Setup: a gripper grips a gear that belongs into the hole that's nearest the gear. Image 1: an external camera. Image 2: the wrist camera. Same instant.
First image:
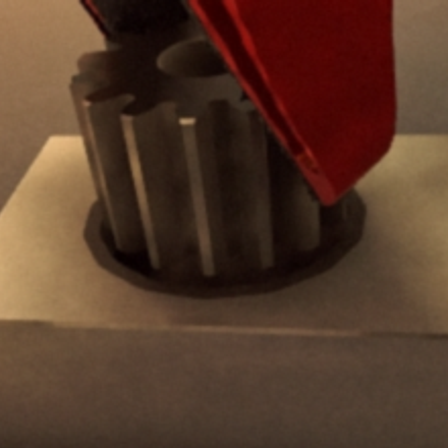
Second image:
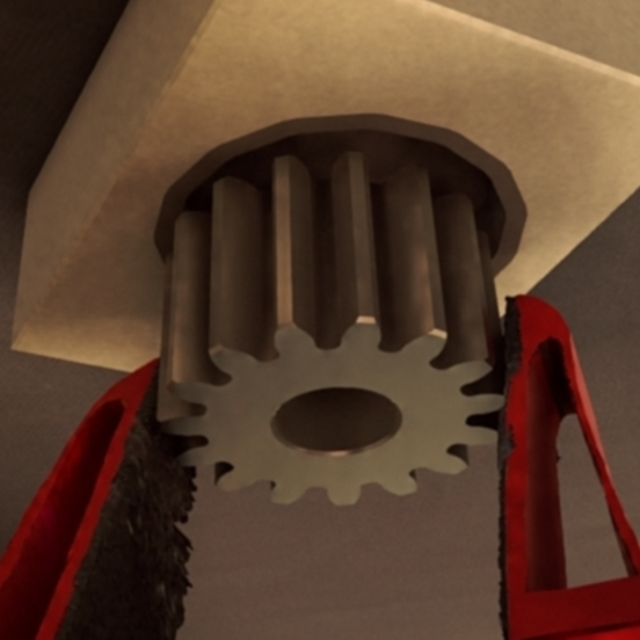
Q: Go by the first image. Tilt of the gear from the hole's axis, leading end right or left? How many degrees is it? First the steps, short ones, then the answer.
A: Leading end at [226, 202]
20 mm back along its center line: [213, 89]
If it were straight, that would be at [218, 87]
The difference has a component of 5.8 px left
At about 6.48 px/mm, that's 5.8 / 6.48 = 0.9 mm
Its tail end leans asin(0.9 / 20) = 3° that way, so its leading end points right
Answer: 3° right
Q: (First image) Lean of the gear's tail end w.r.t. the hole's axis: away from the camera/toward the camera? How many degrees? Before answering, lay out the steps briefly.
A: Leading end at [226, 202]
20 mm back along its center line: [213, 89]
If it were straight, that would be at [218, 87]
The difference has a component of 1.3 px toward the camera
At about 2.56 px/mm, that's 1.3 / 2.56 = 0.5 mm
Its tail end leans asin(0.5 / 20) = 1° that way, so its leading end points away from the camera
Answer: 1° toward
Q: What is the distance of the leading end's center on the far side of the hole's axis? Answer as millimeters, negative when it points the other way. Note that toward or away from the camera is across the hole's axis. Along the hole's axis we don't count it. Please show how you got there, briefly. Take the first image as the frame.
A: The first image: leading end at [226, 202], hole at [224, 213]
The second image: leading end at [328, 257], hole at [342, 236]
Let g be the gap along the axis, d the offset away from the first image's camera, and s the offset to the right in the first image
s ≈ 0.6 mm
In the first image it looks 1.9 mm out along the axis: 0.86 g + 0.51 d = 1.9
In the second image it looks -2.0 mm across the axis (right is positive): 0.94 d - 0.35 s = -2.0
Solving: g = 3.3 mm, d = -1.9 mm
Answer: -1.9
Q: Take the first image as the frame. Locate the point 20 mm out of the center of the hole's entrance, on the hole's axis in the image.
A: [216, 103]
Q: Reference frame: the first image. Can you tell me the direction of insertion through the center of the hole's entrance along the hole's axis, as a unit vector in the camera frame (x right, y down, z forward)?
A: [0.06, 0.74, 0.67]
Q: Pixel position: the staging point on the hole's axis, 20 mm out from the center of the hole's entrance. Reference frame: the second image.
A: [351, 365]
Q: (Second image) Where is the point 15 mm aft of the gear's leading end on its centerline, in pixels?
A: [333, 351]
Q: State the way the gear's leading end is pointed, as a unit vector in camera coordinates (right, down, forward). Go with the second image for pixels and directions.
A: [-0.08, -0.75, 0.65]
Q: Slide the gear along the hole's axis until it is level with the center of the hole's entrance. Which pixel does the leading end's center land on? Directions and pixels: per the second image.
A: [327, 237]
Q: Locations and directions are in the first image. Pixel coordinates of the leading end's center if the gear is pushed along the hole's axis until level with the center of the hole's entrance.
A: [227, 219]
